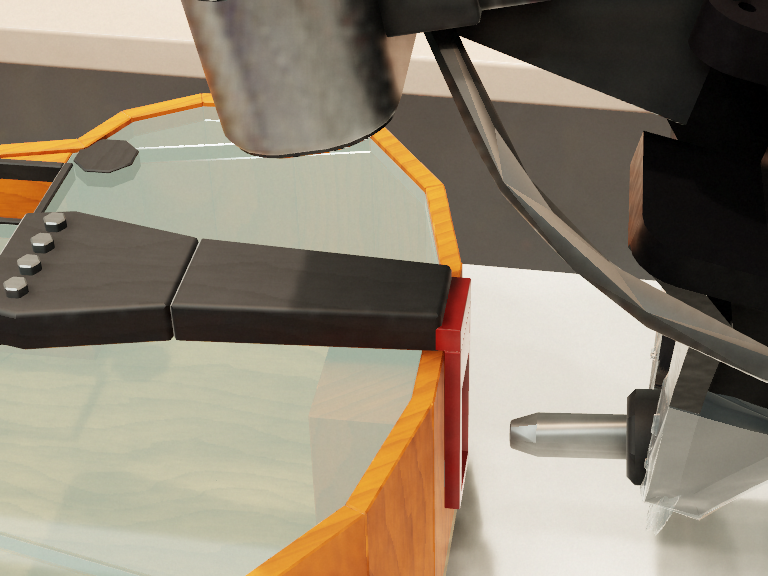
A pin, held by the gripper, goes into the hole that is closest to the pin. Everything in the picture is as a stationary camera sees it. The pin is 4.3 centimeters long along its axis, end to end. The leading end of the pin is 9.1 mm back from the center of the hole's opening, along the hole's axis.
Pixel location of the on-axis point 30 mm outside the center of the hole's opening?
[625, 434]
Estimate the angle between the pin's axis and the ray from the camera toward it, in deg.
85 degrees
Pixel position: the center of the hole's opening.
[464, 421]
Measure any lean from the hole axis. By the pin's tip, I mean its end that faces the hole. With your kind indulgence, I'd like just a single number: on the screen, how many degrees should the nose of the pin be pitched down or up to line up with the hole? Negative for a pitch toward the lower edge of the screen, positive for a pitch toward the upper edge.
+3°
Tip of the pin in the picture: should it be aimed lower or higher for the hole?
higher
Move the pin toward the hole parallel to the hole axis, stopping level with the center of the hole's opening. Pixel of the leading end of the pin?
[461, 429]
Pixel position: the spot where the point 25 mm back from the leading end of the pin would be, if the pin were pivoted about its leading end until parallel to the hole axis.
[648, 446]
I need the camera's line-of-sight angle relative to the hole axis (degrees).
86 degrees
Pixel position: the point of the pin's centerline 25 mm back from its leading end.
[649, 437]
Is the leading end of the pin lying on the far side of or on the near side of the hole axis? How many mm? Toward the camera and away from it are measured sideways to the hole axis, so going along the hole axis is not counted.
Unclear from this view: probably between 11.0 mm to the near side and 1.0 mm to the far side. I'd look again from closer, or from another side.
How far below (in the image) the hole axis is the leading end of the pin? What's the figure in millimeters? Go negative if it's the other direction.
1.7
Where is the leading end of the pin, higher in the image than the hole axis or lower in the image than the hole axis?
Lower
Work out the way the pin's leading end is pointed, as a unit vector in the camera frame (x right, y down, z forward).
[-0.99, -0.01, 0.17]
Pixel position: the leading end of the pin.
[510, 434]
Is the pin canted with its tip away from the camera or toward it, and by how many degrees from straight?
Tip away from the camera, 3°
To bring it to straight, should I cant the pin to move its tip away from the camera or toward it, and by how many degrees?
Tip toward the camera, 3°
